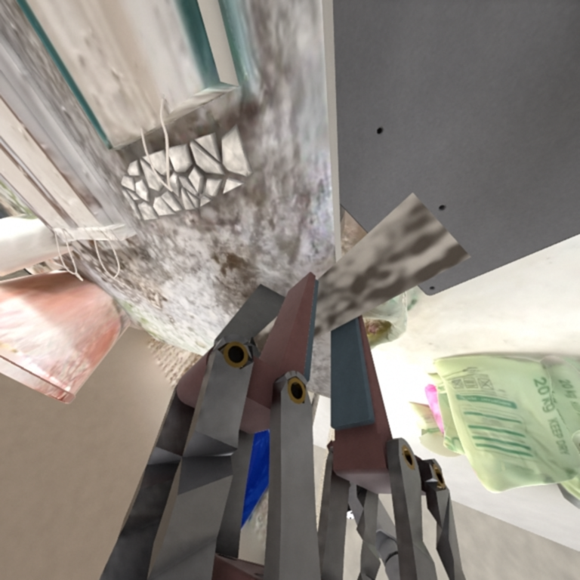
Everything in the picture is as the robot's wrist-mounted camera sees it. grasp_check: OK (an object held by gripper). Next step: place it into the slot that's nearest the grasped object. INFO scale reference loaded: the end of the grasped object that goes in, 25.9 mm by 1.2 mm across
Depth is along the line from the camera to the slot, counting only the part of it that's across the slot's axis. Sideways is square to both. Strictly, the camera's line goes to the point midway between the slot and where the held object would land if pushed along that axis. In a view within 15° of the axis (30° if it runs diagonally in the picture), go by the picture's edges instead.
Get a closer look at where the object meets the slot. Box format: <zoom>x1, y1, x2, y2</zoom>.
<zoom>210, 270, 360, 420</zoom>
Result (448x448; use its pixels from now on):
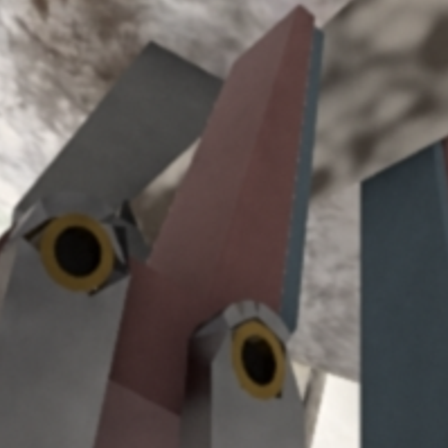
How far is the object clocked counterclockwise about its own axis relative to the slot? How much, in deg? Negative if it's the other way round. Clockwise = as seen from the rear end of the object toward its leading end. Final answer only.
-14
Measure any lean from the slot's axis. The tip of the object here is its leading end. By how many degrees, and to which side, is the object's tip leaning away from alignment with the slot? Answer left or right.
18 degrees, left
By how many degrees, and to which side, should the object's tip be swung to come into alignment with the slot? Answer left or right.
18 degrees, right
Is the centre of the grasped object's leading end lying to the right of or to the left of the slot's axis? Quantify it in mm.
left, 3.1 mm
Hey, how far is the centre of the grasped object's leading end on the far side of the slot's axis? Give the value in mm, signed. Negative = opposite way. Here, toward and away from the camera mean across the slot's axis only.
-6.8
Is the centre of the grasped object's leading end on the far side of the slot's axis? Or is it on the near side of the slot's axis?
near side
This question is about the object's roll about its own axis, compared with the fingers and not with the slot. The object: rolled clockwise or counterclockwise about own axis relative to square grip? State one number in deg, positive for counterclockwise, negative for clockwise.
-22
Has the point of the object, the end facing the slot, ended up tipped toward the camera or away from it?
Toward the camera
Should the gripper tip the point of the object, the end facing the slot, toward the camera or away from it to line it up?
Away from it
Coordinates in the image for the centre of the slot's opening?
(166, 233)
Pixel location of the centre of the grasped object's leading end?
(148, 244)
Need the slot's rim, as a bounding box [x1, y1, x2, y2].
[114, 198, 216, 268]
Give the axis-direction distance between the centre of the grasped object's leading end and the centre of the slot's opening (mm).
2.4 mm
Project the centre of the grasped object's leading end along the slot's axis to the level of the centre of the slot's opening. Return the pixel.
(146, 248)
